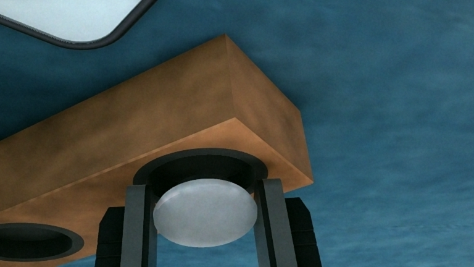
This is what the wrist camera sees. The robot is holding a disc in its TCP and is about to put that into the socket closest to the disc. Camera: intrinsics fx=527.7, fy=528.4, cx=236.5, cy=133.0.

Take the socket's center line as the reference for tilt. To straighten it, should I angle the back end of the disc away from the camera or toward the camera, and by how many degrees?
Away from the camera, 13 degrees

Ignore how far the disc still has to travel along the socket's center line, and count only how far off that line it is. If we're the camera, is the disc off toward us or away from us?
toward us

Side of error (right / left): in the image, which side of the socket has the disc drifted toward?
Right

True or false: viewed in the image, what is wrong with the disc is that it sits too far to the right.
True
